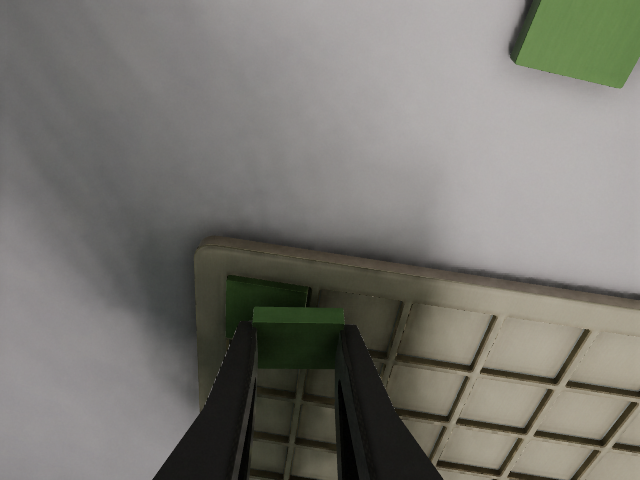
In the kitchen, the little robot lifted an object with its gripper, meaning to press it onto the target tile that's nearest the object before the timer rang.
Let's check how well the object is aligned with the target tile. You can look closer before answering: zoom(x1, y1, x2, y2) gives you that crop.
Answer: zoom(120, 150, 430, 460)
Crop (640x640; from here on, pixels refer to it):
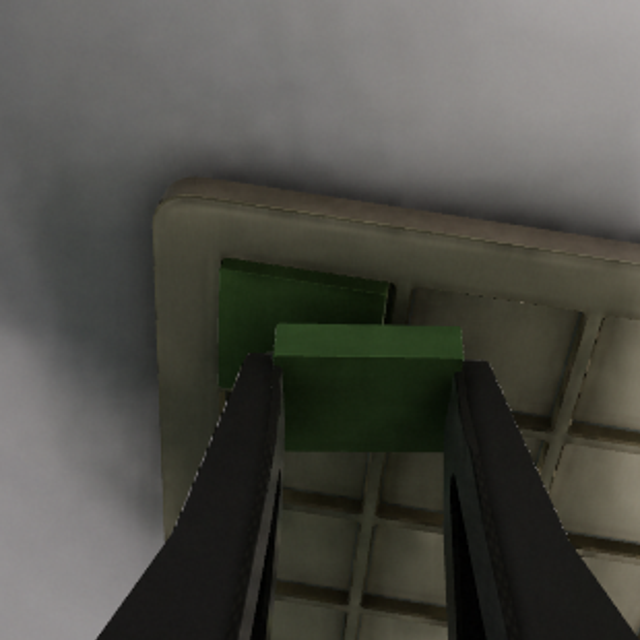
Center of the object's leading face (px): (367, 375)
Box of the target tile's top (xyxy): [216, 267, 387, 413]
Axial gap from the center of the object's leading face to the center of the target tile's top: 9.2 mm
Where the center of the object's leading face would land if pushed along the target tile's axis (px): (375, 332)
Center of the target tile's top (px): (297, 343)
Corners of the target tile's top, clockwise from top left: (217, 267), (387, 294), (371, 413), (216, 388)
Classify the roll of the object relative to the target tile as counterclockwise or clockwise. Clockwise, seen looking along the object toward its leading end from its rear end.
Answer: Counterclockwise
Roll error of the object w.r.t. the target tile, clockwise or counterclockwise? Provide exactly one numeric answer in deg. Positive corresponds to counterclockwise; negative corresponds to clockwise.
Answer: +3
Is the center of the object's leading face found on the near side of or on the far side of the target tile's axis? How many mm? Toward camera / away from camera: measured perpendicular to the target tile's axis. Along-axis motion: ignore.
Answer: Near side, 6.0 mm
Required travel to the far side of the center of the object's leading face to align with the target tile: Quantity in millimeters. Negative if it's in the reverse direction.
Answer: +6.0
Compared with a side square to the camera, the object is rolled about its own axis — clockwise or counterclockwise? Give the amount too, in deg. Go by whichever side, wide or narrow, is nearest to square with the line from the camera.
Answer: Clockwise, 1°
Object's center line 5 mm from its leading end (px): (366, 405)
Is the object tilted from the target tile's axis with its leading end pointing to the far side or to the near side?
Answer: Near side
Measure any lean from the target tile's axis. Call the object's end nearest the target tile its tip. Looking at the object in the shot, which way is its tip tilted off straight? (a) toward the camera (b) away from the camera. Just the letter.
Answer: a
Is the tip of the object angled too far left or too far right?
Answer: Too far left
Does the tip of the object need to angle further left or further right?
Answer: Further right
